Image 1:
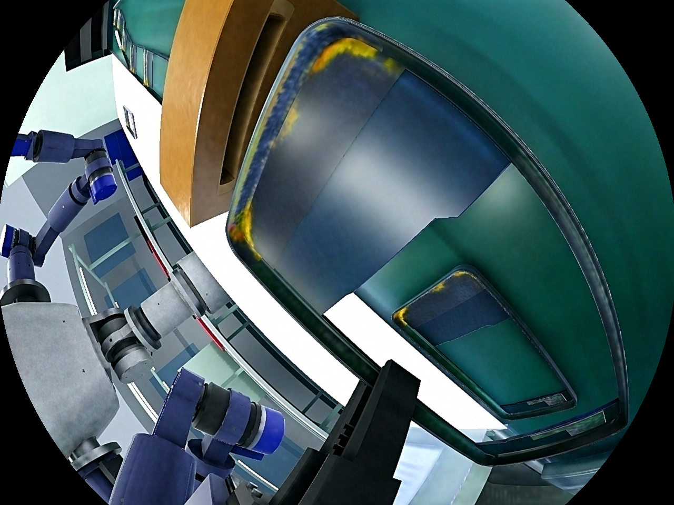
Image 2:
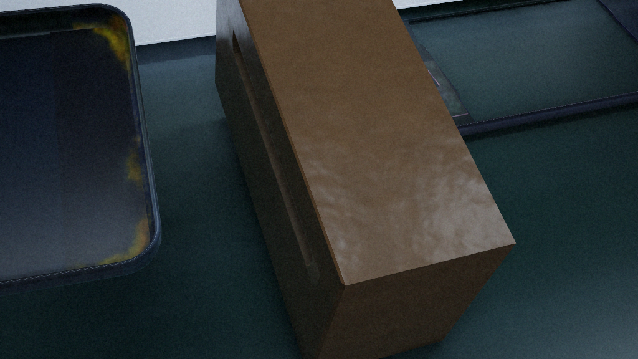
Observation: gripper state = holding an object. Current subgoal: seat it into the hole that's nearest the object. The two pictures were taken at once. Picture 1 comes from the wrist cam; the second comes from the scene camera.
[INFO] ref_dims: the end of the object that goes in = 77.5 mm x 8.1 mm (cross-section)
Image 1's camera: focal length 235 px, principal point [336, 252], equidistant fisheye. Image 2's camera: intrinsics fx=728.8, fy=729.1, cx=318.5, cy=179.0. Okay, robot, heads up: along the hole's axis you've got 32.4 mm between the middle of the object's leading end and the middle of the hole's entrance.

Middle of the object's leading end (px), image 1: [256, 147]
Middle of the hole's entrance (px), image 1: [245, 106]
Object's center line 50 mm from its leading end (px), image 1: [398, 282]
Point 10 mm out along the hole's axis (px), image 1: [259, 115]
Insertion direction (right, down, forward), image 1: [-0.73, -0.67, 0.14]
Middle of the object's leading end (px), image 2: [146, 123]
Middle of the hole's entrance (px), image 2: [267, 140]
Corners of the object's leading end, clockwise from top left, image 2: [130, 10], [133, 30], [166, 254], [164, 238]
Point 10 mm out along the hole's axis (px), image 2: [232, 147]
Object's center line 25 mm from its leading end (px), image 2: [40, 137]
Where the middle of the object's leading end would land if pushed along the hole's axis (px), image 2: [273, 101]
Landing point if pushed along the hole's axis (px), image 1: [204, 107]
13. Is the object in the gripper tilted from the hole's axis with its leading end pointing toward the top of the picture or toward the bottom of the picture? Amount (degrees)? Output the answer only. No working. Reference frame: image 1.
Up, 3°
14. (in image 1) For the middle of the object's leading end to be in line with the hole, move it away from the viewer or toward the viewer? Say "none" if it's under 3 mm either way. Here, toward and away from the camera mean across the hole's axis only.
Away
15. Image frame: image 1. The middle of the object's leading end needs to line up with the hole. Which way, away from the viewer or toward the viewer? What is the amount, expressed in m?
Away, 0.016 m
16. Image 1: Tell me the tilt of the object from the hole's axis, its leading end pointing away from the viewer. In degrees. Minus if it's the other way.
-4
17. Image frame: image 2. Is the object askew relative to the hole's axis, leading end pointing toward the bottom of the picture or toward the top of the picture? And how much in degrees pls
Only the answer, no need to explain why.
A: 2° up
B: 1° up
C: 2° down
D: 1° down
C
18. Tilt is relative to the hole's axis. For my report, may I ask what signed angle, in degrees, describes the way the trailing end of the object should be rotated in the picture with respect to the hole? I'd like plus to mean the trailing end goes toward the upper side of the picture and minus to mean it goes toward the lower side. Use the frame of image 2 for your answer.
-2°
